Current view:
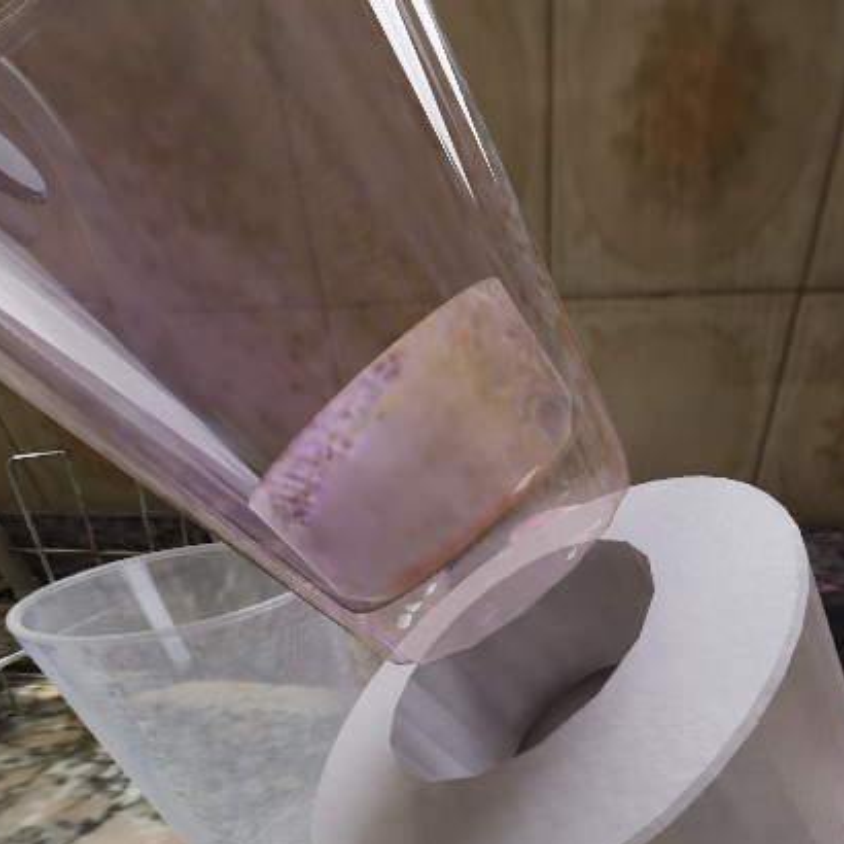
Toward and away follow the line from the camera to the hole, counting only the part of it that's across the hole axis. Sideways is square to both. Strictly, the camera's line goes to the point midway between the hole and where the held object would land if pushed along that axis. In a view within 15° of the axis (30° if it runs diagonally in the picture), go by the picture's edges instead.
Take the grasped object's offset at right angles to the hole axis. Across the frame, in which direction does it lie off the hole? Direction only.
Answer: right
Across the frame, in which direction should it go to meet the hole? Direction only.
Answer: left
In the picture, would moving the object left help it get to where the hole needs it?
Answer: Yes
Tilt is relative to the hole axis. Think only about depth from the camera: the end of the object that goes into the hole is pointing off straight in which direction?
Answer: Toward the camera
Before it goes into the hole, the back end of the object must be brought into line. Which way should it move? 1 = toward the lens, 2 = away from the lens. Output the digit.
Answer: 1
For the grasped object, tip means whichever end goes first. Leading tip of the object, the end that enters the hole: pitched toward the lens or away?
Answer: Toward the lens
